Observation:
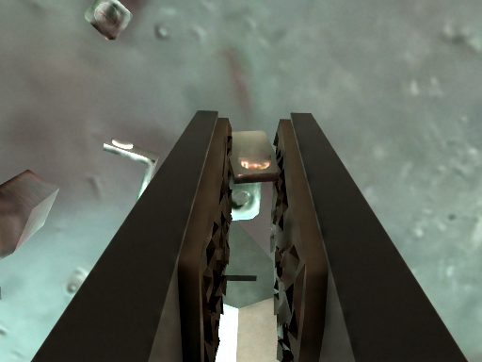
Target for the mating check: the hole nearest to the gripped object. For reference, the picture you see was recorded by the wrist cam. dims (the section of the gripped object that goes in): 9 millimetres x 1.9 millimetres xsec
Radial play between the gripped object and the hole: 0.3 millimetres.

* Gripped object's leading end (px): (238, 217)
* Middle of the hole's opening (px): (236, 278)
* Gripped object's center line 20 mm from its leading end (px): (243, 142)
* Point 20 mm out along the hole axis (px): (240, 196)
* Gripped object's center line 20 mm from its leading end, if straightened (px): (242, 131)
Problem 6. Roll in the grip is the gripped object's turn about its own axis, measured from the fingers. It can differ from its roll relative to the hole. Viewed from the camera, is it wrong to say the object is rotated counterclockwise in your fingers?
No
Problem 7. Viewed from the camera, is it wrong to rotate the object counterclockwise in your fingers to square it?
Yes
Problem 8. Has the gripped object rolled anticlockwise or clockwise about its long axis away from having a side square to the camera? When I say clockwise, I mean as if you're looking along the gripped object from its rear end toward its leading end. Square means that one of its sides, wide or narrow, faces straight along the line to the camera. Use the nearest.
Anticlockwise
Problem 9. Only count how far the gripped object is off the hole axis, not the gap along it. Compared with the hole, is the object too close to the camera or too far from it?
Too far
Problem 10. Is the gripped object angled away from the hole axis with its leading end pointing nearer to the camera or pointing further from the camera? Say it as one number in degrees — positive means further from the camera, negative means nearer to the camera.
20
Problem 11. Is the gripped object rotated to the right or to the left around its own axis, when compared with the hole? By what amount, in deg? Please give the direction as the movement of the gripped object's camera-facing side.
Right, 9°
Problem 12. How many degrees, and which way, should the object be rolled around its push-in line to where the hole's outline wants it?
9° clockwise.
